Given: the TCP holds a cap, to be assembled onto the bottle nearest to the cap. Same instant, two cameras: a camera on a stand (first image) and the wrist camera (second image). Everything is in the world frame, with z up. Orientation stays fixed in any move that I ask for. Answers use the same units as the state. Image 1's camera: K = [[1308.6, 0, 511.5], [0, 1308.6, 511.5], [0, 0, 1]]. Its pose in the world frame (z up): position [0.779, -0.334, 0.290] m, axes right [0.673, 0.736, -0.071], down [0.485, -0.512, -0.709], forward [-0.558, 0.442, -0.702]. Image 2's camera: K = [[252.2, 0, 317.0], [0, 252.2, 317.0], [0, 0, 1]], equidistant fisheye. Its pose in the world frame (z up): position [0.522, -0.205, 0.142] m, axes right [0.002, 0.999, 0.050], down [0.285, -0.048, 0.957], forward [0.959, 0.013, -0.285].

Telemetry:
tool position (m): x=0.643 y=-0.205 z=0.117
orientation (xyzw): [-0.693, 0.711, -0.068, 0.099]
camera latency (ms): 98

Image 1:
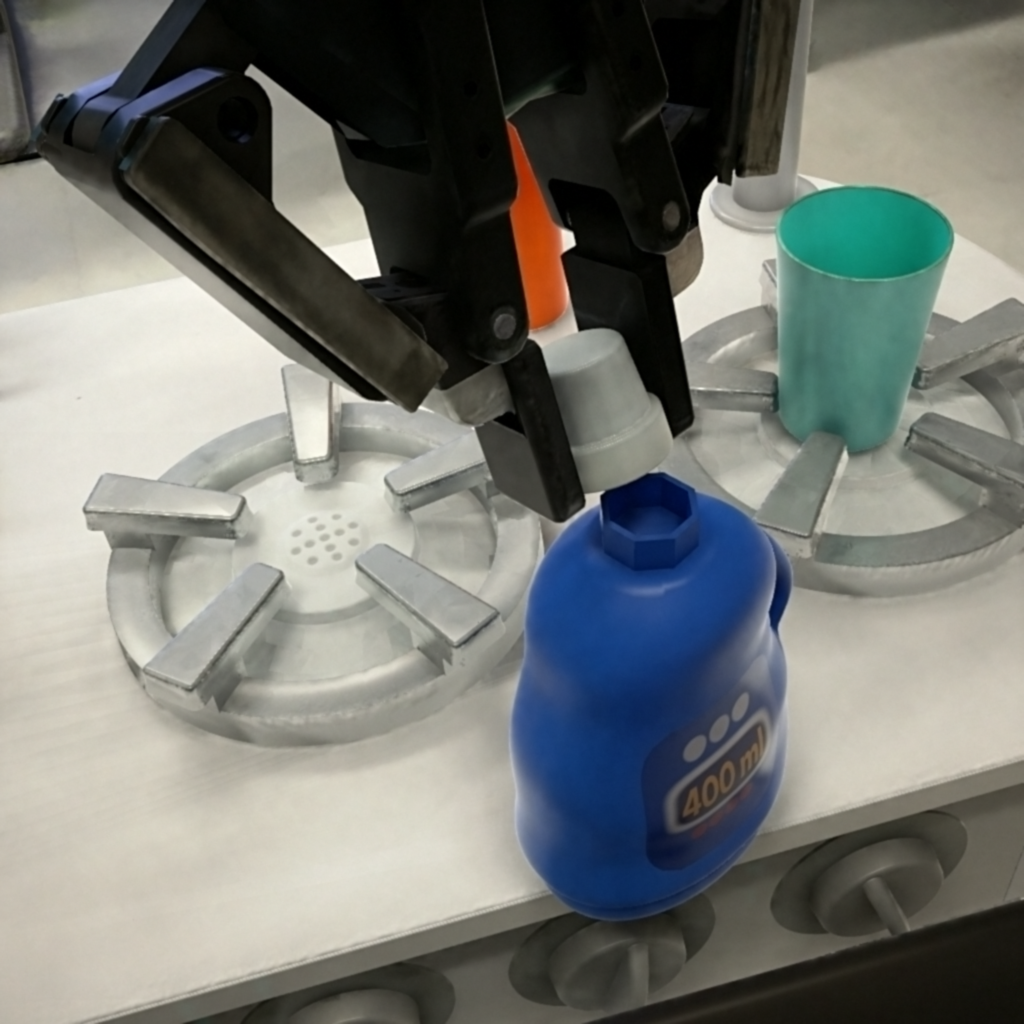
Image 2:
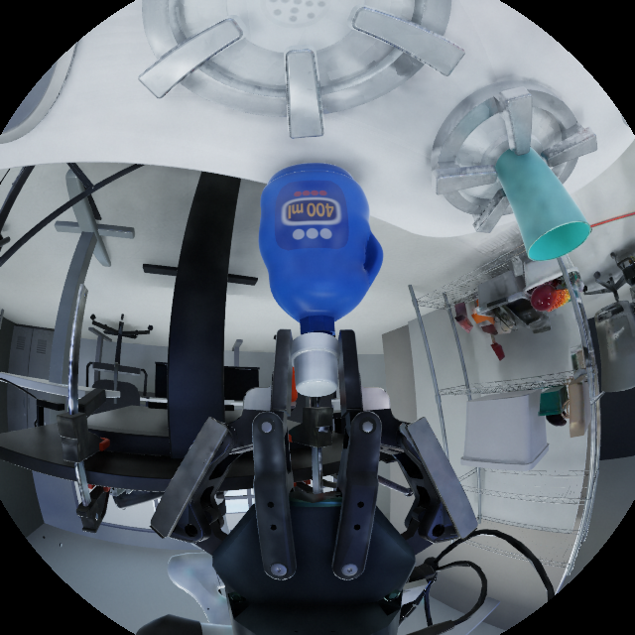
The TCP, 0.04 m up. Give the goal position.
x=0.643 y=-0.205 z=0.157
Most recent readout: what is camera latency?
98 ms
